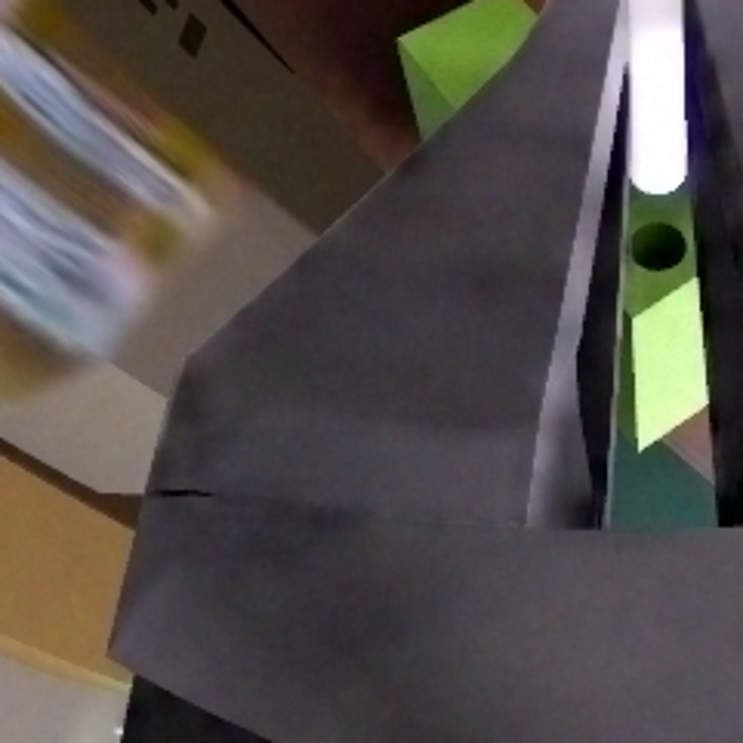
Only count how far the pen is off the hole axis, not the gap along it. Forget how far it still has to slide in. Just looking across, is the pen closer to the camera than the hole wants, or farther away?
farther away
